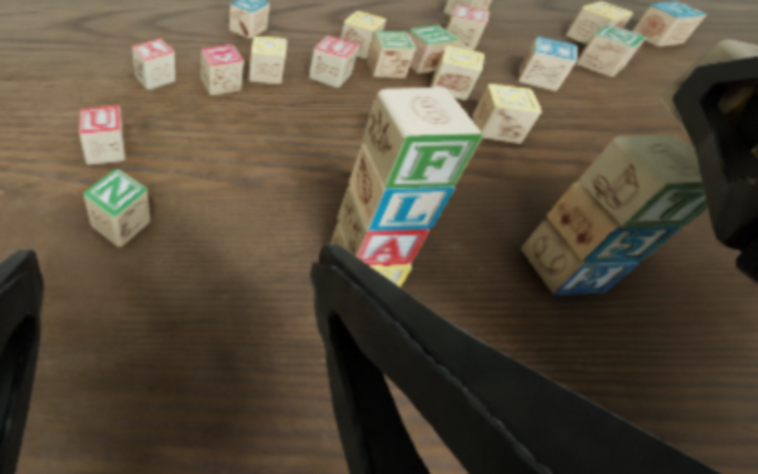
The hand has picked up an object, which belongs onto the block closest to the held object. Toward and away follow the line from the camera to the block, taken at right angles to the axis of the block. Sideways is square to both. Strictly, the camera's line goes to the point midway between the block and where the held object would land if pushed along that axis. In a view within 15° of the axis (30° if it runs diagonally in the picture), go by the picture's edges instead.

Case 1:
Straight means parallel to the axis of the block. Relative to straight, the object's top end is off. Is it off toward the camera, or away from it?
away
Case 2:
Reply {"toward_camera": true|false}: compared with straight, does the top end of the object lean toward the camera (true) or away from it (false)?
{"toward_camera": false}
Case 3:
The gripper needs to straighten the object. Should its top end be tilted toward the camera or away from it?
toward
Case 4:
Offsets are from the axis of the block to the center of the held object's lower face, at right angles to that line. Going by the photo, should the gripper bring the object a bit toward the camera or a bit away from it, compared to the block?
A bit away from the camera, 5 mm.
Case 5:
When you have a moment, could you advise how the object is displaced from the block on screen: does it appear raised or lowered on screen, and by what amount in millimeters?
Lowered, 3 mm
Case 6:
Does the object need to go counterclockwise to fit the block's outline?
Yes
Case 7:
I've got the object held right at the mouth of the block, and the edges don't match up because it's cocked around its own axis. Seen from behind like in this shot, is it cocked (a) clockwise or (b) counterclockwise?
a
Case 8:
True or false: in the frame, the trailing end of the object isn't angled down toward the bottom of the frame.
False
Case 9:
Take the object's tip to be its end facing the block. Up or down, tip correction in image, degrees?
Down 6°
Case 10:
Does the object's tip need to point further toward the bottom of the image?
Yes
